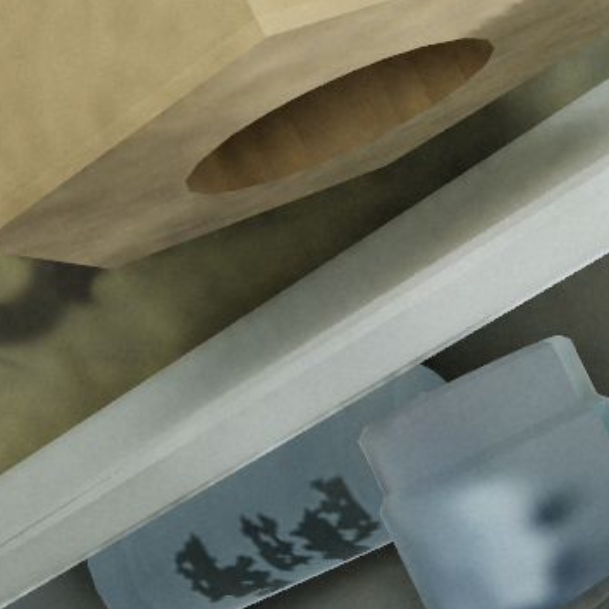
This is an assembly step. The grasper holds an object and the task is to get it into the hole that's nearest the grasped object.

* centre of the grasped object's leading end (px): (461, 382)
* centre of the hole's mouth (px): (343, 119)
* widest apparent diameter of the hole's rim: 336 px
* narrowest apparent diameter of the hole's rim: 71 px
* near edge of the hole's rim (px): (326, 82)
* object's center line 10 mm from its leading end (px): (550, 564)
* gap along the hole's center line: 1.3 cm
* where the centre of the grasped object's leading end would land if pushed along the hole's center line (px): (342, 142)
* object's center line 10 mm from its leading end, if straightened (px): (550, 563)
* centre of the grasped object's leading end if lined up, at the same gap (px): (471, 379)
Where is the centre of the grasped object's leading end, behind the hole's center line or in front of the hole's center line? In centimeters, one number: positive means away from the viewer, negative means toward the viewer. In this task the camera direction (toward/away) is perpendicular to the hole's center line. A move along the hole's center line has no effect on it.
0.5
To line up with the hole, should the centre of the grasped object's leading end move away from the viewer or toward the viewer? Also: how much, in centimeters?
toward, 0.5 cm
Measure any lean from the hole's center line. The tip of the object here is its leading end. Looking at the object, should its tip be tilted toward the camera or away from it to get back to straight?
toward
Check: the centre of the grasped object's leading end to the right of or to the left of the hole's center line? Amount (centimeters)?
0.0 cm
